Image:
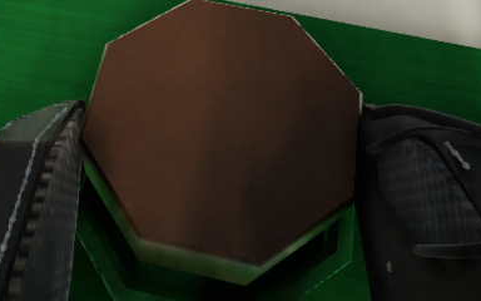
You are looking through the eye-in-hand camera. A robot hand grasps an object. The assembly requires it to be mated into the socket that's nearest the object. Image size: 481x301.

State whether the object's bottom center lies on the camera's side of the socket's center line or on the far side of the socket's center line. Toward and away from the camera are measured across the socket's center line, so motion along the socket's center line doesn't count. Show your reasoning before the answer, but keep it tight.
Bottom at (212, 153), socket at (209, 167)
Gap along the axis ≈ 1.7 mm
Pushed straight in, it lands at (211, 156)
Its miss has a component of 10.5 px away from the camera
Scale that way ≈ 4.99 px/mm
Offset = 10.5 / 4.99 = 2.1 mm
Answer: Far side

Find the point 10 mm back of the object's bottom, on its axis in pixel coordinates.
(218, 133)

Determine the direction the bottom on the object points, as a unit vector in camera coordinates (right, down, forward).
[0.00, 0.50, 0.87]
